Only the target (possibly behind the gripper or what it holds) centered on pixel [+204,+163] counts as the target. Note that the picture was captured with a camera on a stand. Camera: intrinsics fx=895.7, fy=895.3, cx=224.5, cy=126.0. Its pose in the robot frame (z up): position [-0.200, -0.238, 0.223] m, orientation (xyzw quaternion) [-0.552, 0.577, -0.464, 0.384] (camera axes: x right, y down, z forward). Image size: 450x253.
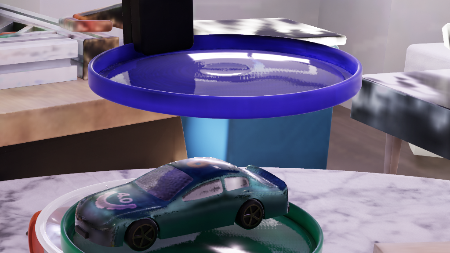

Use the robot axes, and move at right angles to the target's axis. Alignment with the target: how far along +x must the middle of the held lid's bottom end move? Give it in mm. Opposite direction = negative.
-8.6
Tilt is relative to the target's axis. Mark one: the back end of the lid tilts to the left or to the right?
left
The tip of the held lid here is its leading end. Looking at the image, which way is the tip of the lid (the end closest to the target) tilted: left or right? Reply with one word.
right
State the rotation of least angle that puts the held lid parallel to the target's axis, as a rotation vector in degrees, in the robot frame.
[4, 1, 0]
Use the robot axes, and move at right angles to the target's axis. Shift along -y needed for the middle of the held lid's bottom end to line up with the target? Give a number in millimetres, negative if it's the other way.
-5.5
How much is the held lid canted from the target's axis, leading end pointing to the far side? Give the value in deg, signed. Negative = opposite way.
1
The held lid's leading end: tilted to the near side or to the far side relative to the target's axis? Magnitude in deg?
far side, 1°
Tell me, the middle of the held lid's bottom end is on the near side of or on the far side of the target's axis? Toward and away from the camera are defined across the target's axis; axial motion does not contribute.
far side
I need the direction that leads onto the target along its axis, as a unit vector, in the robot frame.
[0.00, 0.00, -1.00]
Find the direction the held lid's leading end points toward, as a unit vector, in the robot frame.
[0.02, -0.07, -1.00]
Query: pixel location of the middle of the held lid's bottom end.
(224, 82)
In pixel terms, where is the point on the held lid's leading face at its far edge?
(225, 52)
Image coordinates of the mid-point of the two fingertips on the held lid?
(159, 48)
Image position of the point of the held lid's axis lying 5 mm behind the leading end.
(224, 67)
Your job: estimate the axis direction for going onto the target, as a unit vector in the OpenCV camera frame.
[-0.07, 0.96, 0.27]
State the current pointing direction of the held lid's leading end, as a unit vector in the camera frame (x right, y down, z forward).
[-0.01, 0.95, 0.30]
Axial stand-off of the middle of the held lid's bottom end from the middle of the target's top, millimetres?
24.8 mm
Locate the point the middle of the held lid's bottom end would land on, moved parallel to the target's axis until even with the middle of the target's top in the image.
(219, 155)
